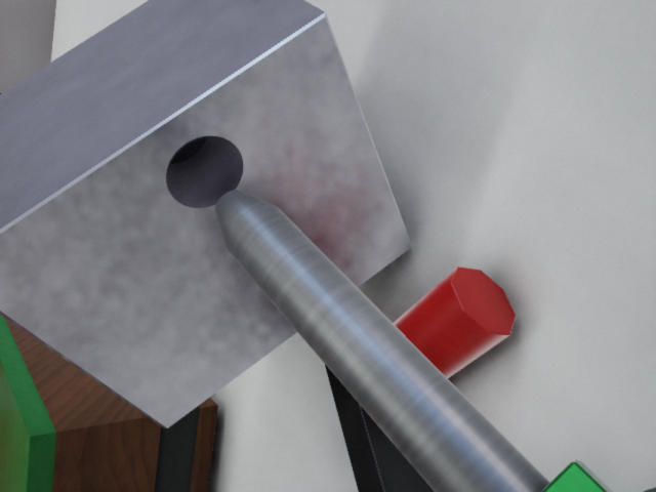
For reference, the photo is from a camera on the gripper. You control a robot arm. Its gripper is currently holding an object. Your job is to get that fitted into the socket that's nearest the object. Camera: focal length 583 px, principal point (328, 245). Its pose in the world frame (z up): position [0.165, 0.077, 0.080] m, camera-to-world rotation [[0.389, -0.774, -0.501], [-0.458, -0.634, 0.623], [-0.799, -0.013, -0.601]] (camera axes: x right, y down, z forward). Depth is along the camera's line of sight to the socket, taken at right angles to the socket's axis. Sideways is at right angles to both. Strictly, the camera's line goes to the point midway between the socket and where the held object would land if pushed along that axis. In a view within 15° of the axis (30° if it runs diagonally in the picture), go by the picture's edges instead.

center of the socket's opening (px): (206, 173)
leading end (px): (229, 203)
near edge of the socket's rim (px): (184, 144)
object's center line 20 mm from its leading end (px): (325, 307)
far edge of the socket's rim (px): (225, 198)
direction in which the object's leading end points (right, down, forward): [-0.61, -0.61, 0.51]
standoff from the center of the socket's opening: 8 mm
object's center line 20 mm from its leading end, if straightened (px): (303, 299)
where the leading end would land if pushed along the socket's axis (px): (206, 173)
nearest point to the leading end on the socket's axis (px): (228, 202)
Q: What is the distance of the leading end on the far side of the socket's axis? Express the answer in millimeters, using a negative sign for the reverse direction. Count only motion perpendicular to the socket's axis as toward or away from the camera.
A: 0
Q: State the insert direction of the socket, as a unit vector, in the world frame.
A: [-0.11, 0.99, 0.00]
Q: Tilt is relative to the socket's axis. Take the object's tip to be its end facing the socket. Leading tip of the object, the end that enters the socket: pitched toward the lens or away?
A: Toward the lens
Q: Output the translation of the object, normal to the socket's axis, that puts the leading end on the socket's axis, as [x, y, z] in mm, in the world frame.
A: [0.1, 0.0, 0.1]
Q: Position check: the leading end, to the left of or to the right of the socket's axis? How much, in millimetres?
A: 0 mm
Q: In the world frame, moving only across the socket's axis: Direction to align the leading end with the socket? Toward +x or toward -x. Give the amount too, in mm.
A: 0 mm
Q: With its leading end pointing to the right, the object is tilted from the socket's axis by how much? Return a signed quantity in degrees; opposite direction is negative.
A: -4
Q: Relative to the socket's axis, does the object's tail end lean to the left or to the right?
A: right
